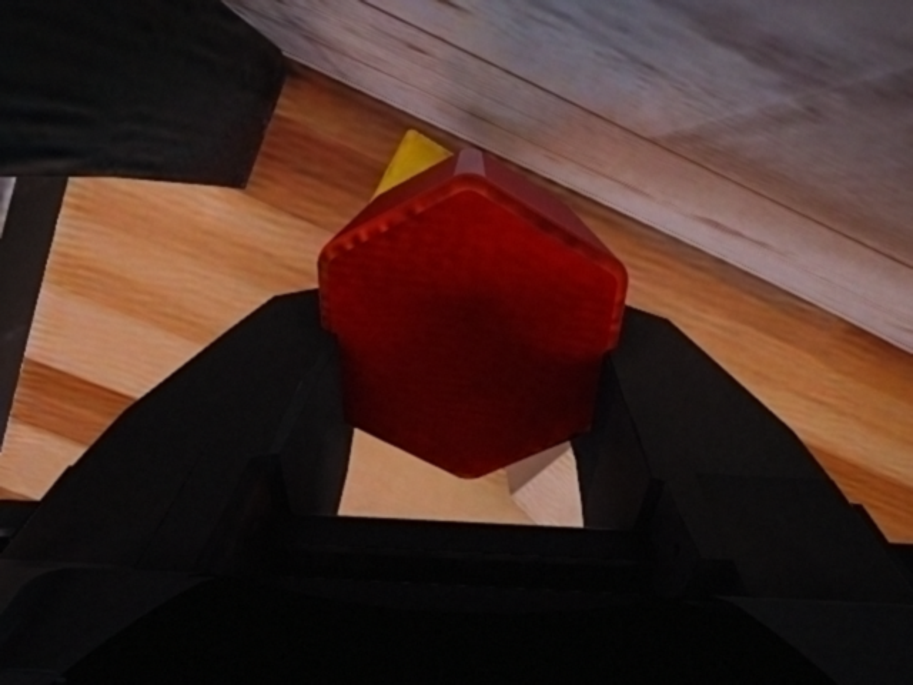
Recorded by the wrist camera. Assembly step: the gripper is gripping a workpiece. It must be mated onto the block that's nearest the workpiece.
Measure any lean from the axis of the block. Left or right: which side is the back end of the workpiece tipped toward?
Left
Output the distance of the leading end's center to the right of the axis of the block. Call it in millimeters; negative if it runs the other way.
+6.8
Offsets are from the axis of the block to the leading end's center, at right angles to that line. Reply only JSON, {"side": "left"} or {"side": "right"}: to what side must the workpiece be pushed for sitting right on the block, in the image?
{"side": "left"}
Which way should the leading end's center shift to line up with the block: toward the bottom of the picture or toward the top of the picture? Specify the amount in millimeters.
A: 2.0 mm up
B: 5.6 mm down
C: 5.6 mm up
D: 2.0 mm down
C
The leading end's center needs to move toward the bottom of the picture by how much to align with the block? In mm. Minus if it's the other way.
-5.6
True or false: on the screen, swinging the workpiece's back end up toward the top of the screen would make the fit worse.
False
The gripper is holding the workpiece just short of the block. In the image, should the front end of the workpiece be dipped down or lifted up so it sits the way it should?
down
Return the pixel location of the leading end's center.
(469, 262)
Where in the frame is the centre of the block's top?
(435, 230)
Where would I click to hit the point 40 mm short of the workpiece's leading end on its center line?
(467, 344)
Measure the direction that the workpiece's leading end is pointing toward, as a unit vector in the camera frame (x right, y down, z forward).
[0.03, -0.40, 0.92]
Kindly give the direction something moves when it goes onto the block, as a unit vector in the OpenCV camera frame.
[0.00, -0.27, 0.96]
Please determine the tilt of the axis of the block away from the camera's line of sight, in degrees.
4°
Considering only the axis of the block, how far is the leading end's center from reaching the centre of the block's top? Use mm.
Unclear from nearly end-on: about 5 to 18 mm. A look from the side would settle it.
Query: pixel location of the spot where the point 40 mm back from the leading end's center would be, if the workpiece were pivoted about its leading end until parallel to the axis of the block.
(478, 302)
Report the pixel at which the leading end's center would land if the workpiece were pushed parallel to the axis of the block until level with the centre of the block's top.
(469, 257)
